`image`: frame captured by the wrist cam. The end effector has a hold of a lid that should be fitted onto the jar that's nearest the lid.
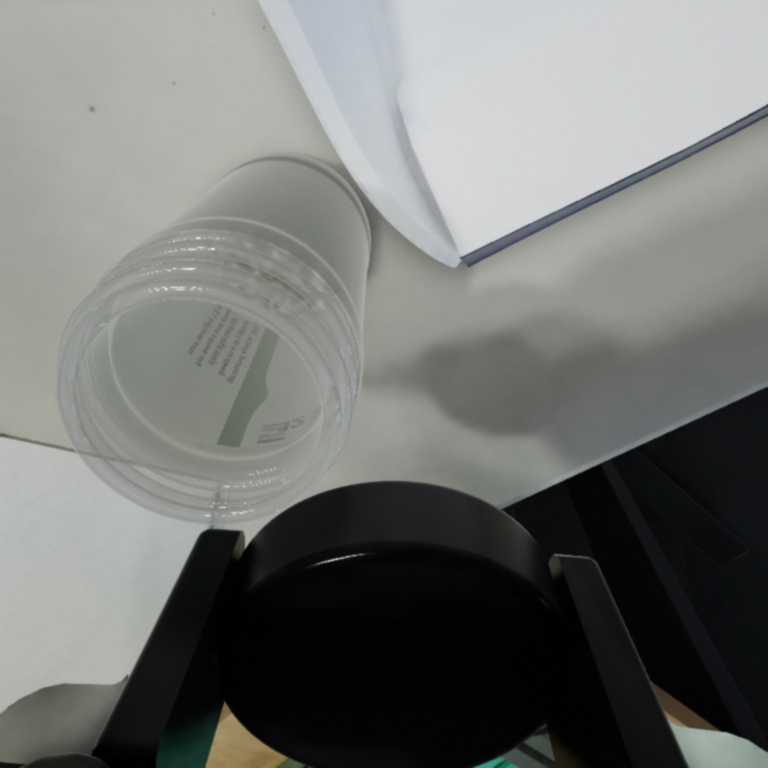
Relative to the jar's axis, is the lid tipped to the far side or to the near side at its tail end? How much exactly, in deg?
Far side, 1°
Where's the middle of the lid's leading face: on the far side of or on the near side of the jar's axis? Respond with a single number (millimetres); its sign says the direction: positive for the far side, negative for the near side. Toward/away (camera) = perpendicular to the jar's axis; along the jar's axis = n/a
22
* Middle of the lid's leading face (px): [392, 607]
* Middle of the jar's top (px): [198, 417]
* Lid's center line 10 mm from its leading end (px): [393, 663]
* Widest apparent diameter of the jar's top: 298 px
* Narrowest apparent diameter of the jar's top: 240 px
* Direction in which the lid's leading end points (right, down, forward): [0.00, -0.49, 0.87]
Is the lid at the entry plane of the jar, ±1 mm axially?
No
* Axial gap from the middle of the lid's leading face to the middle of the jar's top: 11 mm
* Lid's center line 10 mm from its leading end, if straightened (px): [393, 662]
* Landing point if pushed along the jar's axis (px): [391, 558]
